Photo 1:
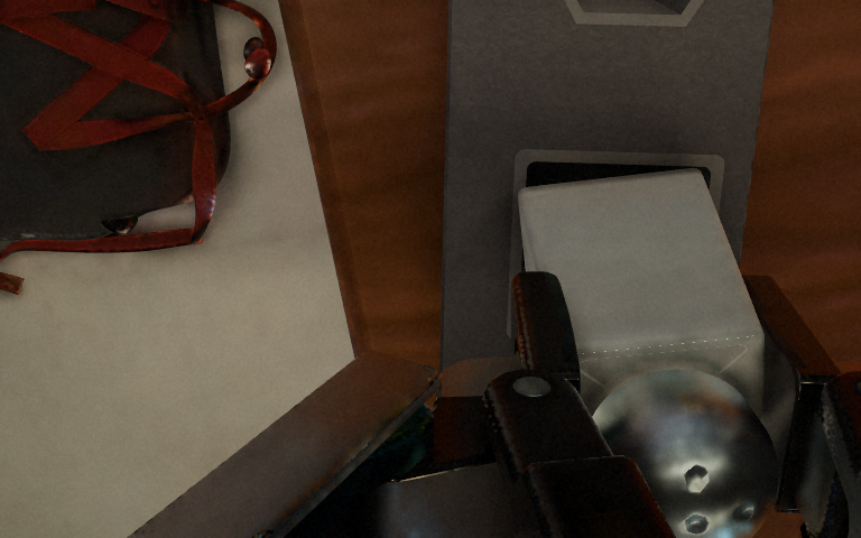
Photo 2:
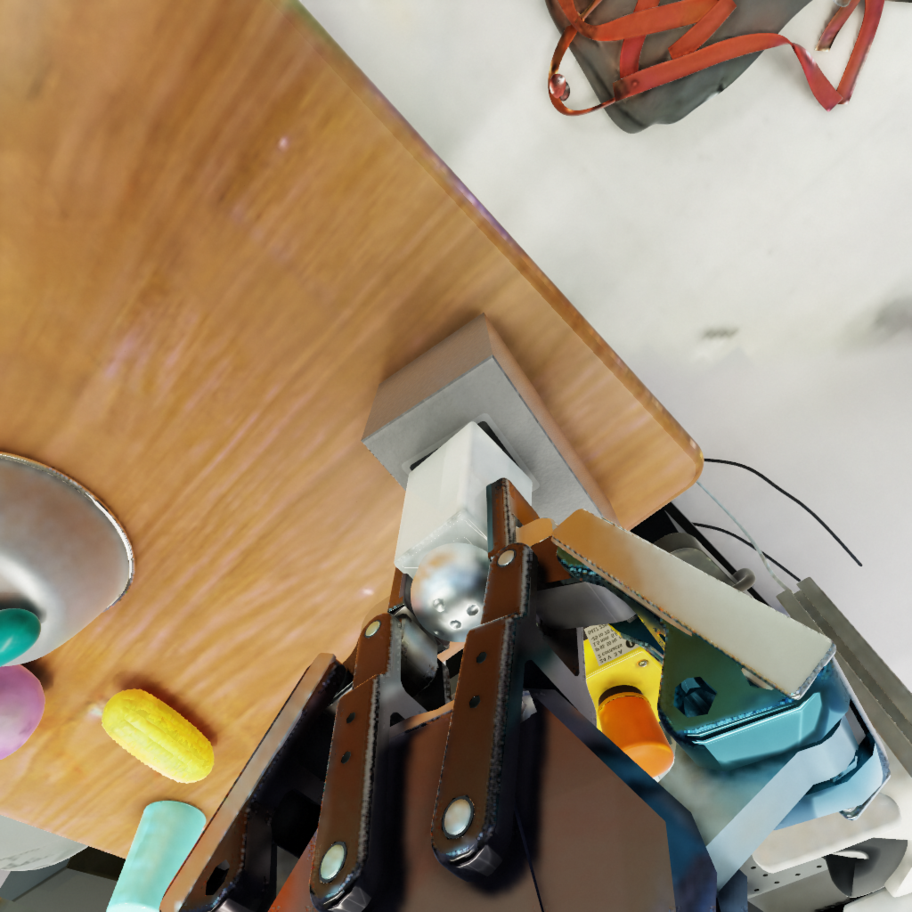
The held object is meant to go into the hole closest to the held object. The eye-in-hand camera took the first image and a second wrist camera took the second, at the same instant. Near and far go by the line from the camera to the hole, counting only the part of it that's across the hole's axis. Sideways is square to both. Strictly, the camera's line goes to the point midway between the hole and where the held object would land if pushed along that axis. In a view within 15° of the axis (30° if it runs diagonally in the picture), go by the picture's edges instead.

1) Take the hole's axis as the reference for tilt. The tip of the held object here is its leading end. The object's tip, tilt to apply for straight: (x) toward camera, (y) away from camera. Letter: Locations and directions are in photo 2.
x
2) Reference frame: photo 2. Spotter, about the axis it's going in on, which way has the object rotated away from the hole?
Counterclockwise
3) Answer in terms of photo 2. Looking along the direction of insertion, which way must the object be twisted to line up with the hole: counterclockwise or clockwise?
clockwise
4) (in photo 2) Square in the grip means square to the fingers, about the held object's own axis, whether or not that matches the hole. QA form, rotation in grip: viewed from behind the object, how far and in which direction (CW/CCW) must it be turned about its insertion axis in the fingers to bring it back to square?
7° CW
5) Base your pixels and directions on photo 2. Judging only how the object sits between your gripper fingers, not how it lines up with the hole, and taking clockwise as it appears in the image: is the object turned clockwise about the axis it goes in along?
No
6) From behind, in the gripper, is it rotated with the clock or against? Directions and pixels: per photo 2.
against
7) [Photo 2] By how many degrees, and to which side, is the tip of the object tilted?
4° to the right
